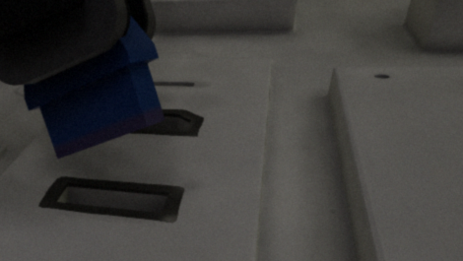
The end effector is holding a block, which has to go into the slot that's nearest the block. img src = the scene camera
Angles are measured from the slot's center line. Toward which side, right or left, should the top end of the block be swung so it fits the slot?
right
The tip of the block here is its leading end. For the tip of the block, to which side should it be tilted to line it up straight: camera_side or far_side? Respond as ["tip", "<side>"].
["tip", "far_side"]
